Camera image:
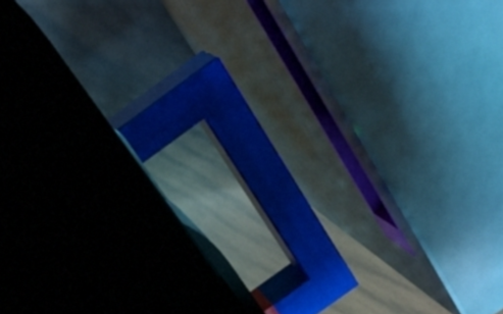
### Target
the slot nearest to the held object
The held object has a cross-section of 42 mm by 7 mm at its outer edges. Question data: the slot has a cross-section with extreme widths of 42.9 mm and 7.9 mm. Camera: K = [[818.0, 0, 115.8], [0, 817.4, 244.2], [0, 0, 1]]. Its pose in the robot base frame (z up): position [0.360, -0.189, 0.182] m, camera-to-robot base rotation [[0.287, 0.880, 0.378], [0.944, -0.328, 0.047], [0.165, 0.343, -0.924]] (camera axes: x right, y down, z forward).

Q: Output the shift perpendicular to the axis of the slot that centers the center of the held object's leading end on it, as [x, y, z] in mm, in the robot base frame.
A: [-5.4, -1.7, 0.9]
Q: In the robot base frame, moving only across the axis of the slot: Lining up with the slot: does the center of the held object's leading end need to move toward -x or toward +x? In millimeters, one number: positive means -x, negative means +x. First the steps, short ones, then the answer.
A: Move toward the bottom of the picture ≈ -4.8 mm, along [0.87, 0.28, 0.40]
Move away from the viewer ≈ -3.1 mm, along [0.38, 0.12, -0.92]
x: -4.8 × 0.87 + -3.1 × 0.38 = -5.4 mm
So: 5.4
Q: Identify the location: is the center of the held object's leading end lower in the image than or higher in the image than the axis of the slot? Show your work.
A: Leading end at (284, 172), slot at (317, 106)
Gap along the axis ≈ 8.6 mm
Pushed straight in, it lands at (333, 136)
Its miss has a component of 33.8 px toward the bottom of the picture
Scale that way ≈ 7.03 px/mm
Offset = 33.8 / 7.03 = 4.8 mm
So: lower
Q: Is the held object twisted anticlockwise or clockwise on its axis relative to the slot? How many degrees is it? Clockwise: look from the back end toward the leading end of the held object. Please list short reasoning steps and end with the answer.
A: Across its leading end, its midline runs from (210, 52) to (349, 276)
Matched to the slot, that would run from (208, 51) to (350, 277)
So it's rolled about 2° clockwise
So: clockwise, 2 deg
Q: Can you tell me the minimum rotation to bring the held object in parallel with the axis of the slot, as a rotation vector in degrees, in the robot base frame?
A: [1, 0, 0]
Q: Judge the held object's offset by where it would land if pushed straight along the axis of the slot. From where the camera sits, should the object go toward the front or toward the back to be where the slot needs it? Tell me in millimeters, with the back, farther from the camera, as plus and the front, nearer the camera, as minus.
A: -3.1 mm
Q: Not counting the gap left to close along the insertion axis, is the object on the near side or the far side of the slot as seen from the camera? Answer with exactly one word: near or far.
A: far
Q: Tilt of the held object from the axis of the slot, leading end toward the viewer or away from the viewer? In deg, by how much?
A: away, 1 deg
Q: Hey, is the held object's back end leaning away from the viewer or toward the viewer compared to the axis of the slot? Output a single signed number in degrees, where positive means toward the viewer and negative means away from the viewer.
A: 1
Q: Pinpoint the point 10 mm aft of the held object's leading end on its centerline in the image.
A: (228, 212)
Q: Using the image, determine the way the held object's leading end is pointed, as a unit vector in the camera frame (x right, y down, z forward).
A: [0.81, -0.59, -0.05]
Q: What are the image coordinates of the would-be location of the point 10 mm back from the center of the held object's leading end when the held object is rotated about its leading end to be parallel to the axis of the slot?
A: (227, 212)
